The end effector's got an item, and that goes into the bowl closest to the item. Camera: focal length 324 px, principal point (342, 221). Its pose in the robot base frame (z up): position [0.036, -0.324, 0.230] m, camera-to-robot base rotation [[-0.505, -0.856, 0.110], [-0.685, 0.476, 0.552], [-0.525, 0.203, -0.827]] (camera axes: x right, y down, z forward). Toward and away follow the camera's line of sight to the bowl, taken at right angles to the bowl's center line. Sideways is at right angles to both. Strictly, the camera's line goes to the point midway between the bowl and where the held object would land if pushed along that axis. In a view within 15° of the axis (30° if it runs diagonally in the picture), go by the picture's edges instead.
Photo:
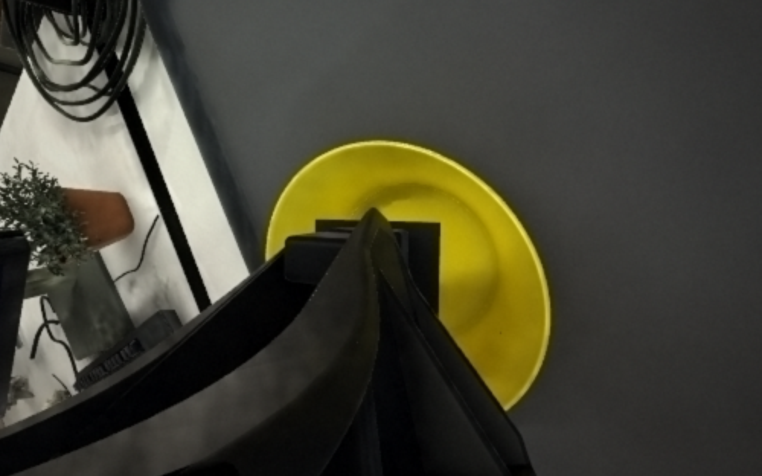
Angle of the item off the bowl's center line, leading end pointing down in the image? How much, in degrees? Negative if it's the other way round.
2
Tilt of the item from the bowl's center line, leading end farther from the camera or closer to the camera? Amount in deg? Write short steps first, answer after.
Leading end at (372, 296)
10 mm back along its center line: (365, 302)
If it were straight, that would be at (362, 305)
The difference has a component of 3.8 px closer to the camera
At about 1.79 px/mm, that's 3.8 / 1.79 = 2.1 mm
Its rear end leans asin(2.1 / 10) = 12° that way, so its leading end points farther from the camera
So: 12 degrees farther
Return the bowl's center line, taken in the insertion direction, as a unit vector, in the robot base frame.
[0.00, 0.00, -1.00]
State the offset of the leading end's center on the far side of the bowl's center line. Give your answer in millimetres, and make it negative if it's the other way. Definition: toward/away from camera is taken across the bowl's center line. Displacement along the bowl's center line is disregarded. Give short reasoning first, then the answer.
Leading end at (372, 296), bowl at (374, 293)
Gap along the axis ≈ 35.4 mm
Pushed straight in, it lands at (401, 271)
Its miss has a component of 35.1 px closer to the camera
Scale that way ≈ 1.45 px/mm
Offset = 35.1 / 1.45 = 24.2 mm
So: -24.2
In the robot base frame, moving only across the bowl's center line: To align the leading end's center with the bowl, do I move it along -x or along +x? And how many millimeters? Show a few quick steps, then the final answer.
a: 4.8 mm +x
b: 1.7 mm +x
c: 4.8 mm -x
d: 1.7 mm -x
Move down in the image ≈ -0.5 mm, along [-0.98, -0.22, 0.00]
Move farther from the camera ≈ 24.2 mm, along [-0.22, 0.98, 0.00]
x: -0.5 × -0.98 + 24.2 × -0.22 = -4.8 mm
So: c
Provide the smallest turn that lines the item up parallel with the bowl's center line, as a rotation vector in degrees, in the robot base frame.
[-12, -4, 0]
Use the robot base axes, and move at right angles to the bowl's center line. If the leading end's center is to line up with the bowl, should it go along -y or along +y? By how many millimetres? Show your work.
Move down in the image ≈ -0.5 mm, along [-0.98, -0.22, 0.00]
Move farther from the camera ≈ 24.2 mm, along [-0.22, 0.98, 0.00]
y: -0.5 × -0.22 + 24.2 × 0.98 = 23.8 mm
So: 23.8 mm +y
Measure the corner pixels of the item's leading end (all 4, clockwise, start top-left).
(316, 219), (440, 222), (437, 385), (316, 358)
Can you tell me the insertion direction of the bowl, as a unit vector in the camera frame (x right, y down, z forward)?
[0.52, -0.20, 0.83]
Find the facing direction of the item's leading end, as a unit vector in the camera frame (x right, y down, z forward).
[0.41, -0.04, 0.91]
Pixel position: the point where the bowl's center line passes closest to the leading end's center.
(343, 321)
